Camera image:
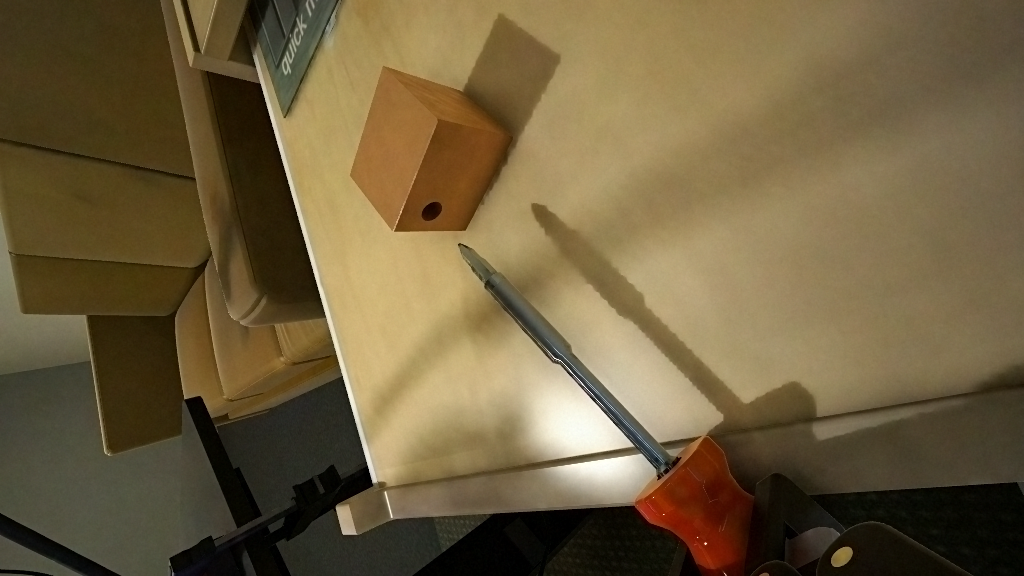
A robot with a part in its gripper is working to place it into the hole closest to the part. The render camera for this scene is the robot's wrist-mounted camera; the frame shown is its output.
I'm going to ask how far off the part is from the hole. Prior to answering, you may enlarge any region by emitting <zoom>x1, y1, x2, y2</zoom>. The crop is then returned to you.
<zoom>400, 190, 520, 310</zoom>
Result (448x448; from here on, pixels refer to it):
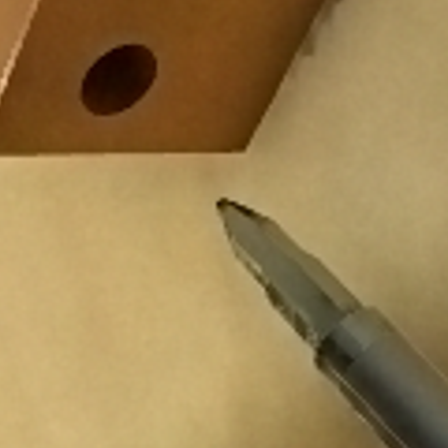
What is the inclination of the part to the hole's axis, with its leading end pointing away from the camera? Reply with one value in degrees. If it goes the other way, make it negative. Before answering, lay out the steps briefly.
If it were straight, the part would be seen about 56° from end-on
It's seen about 57° from end-on
Its rear end leans 57 - 56 = 1° away from the camera, so its leading end points towards the camera
Answer: -1
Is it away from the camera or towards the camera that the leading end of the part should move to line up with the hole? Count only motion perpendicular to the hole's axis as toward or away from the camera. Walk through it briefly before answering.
Leading end at (221, 203), hole at (119, 80)
Gap along the axis ≈ 22.7 mm
Pushed straight in, it lands at (111, 74)
Its miss has a component of 9.8 px towards the camera
Scale that way ≈ 5.89 px/mm
Offset = 9.8 / 5.89 = 1.7 mm
Answer: away
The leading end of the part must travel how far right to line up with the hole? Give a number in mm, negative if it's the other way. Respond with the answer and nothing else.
0.2
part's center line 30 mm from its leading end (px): (398, 391)
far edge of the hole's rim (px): (137, 101)
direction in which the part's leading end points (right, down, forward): [-0.63, -0.66, 0.40]
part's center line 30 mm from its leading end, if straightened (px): (388, 398)
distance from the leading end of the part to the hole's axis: 1.7 mm
